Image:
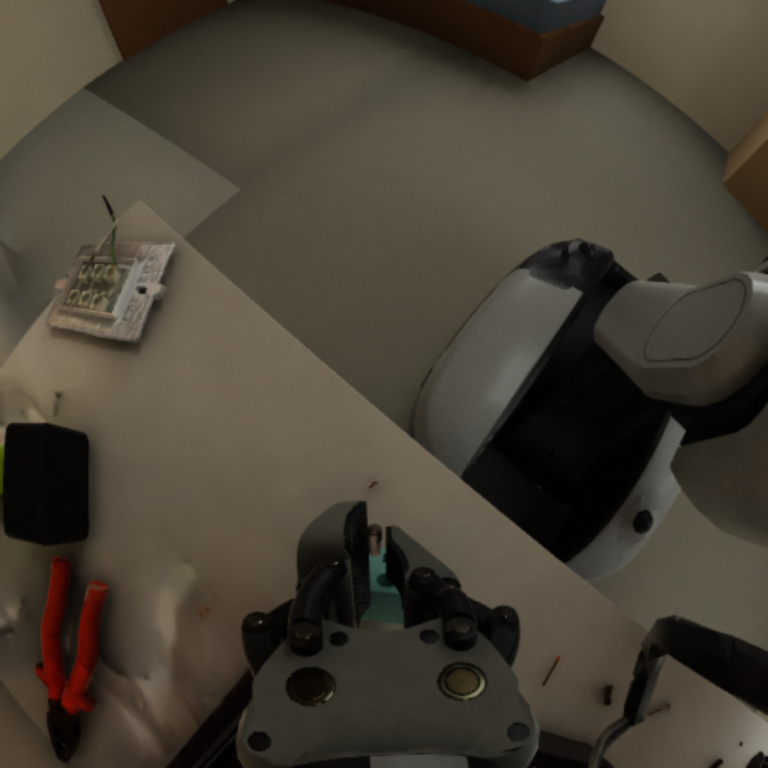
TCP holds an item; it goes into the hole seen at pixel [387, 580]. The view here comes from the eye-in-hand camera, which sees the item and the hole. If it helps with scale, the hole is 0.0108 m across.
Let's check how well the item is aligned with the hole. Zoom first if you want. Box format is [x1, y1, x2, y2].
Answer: [270, 470, 420, 620]
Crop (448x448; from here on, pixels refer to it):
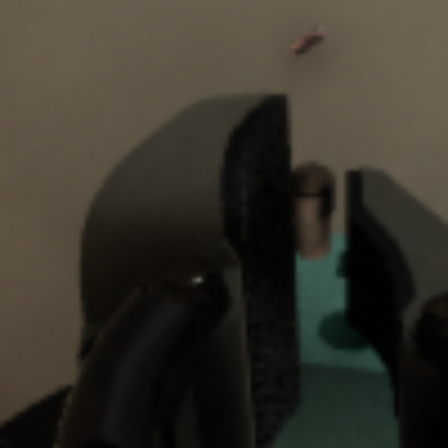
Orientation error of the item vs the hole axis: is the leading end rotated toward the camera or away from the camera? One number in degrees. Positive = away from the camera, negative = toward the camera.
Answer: 0.2
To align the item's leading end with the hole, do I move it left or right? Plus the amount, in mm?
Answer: Right, 7 mm
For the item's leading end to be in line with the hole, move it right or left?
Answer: Right
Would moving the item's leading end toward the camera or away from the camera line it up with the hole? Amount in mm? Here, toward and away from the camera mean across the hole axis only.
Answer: 0 mm
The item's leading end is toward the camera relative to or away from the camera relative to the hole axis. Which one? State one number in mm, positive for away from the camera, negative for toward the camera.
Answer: 0
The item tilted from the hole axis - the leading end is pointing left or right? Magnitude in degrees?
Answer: Right, 3.3°
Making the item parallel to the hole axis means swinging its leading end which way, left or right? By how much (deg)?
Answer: Left, 3.3°
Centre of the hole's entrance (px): (349, 330)
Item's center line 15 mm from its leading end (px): (311, 178)
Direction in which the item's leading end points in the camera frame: [0.01, 0.97, 0.25]
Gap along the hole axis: 18 mm
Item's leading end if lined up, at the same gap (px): (356, 253)
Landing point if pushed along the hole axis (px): (308, 329)
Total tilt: 3.4°
